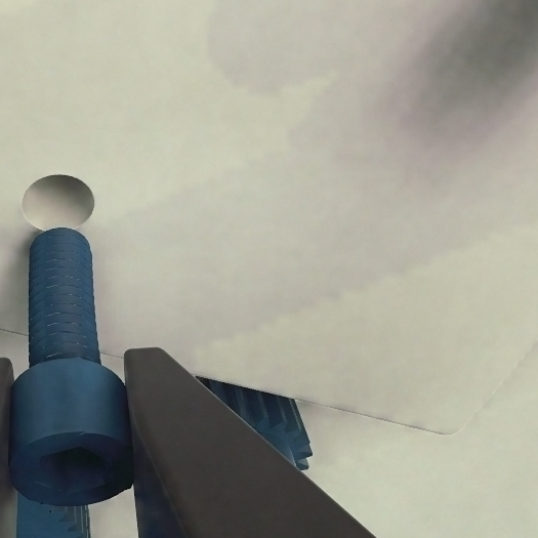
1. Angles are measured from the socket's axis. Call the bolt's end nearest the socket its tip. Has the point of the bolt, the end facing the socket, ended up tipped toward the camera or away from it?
Toward the camera
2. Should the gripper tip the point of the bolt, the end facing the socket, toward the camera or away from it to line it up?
Away from it
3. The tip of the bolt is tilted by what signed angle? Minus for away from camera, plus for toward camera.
+4°
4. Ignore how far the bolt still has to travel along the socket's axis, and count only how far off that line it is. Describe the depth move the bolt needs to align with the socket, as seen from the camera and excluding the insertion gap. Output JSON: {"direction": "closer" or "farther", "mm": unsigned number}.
{"direction": "closer", "mm": 5.5}
